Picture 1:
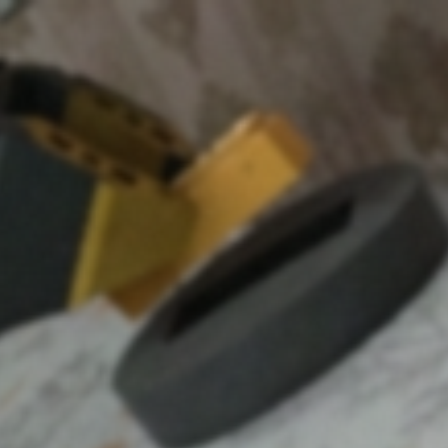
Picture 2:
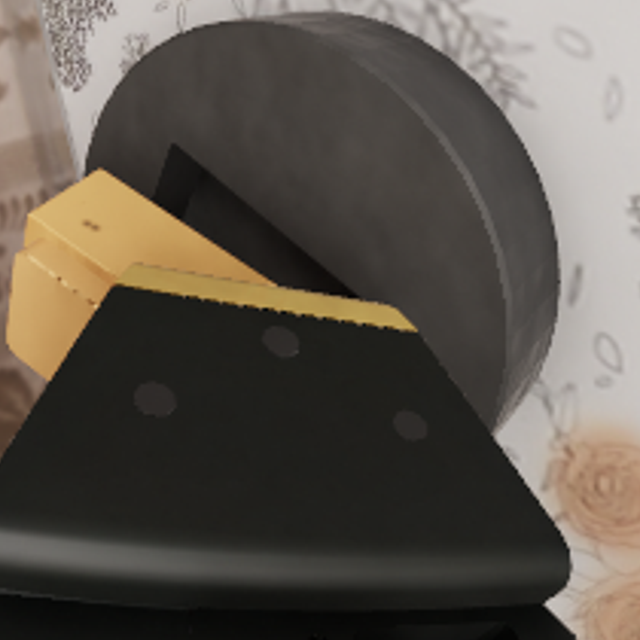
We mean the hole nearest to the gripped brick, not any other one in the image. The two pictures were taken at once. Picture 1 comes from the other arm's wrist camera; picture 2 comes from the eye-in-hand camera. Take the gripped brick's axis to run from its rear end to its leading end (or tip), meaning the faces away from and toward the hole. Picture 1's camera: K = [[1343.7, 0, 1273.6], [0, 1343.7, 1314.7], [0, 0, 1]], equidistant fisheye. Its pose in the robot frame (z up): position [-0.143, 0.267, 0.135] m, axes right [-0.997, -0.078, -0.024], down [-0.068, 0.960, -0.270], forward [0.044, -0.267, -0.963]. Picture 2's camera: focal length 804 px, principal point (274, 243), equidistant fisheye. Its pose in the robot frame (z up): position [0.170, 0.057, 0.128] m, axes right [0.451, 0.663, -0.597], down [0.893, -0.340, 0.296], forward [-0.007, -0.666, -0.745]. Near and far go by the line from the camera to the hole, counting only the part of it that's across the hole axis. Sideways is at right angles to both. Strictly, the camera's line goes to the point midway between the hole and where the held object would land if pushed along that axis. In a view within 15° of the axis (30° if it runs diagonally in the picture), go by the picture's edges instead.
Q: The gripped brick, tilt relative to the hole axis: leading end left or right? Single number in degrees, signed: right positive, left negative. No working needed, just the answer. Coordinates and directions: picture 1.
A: +9
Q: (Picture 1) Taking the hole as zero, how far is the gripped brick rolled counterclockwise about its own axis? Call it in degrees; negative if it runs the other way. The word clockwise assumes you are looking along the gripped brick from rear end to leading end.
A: +1
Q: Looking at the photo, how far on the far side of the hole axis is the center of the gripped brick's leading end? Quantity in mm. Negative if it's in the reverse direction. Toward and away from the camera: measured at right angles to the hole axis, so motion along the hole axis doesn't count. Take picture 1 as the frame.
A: -3.4
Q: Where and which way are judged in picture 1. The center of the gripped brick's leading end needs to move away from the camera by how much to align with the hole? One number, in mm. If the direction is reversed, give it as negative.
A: +3.4
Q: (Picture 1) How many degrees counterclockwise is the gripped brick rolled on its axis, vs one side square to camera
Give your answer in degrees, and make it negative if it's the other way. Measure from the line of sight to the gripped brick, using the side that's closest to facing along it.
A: -16
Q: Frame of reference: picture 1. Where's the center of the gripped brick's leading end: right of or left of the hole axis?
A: Left
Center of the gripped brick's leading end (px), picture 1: (222, 235)
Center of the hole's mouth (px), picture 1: (259, 267)
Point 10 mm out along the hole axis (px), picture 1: (244, 243)
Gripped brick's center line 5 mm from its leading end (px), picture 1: (212, 225)
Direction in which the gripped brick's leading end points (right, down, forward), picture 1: [0.22, 0.26, 0.94]
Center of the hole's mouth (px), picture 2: (256, 294)
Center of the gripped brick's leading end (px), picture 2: (217, 321)
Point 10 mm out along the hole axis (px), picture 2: (224, 311)
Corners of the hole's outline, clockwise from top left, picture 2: (172, 141), (413, 342), (341, 446), (132, 255)
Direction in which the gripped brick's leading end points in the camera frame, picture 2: [0.49, -0.46, 0.74]
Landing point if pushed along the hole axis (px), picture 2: (274, 288)
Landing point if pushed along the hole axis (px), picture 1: (248, 278)
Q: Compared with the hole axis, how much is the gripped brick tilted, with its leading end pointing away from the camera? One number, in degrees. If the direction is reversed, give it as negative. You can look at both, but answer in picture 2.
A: 0
